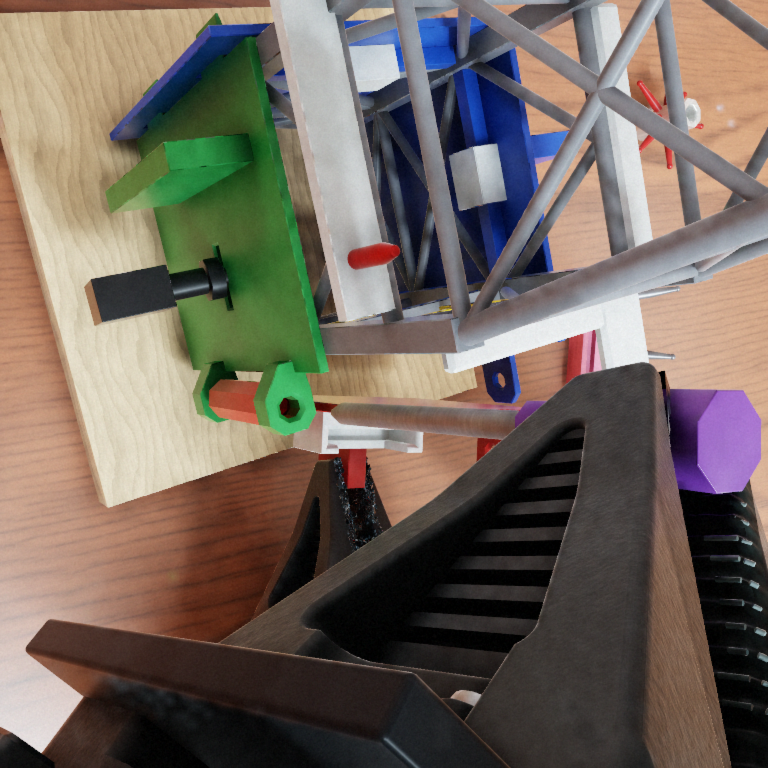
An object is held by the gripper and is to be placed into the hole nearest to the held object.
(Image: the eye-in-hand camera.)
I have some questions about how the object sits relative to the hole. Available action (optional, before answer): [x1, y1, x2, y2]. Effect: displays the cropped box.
[230, 350, 380, 500]
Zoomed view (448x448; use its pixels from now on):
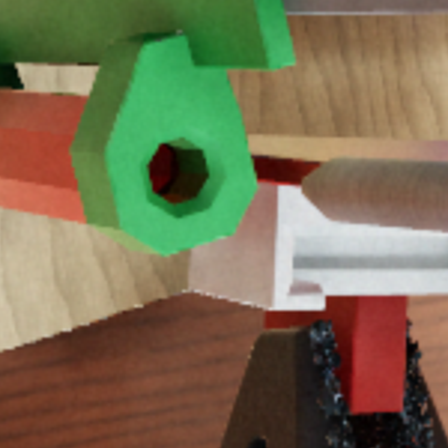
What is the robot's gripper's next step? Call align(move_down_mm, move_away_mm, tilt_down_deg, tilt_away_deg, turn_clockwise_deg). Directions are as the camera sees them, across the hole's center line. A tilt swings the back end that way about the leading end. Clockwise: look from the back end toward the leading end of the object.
align(0.0, 1.6, 1, -1, 0)
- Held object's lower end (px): [310, 187]
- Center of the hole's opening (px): [183, 171]
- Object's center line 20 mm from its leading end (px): [422, 195]
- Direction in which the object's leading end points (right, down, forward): [-0.53, 0.00, 0.85]
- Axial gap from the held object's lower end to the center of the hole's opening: 32 mm
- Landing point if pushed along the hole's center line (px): [169, 169]
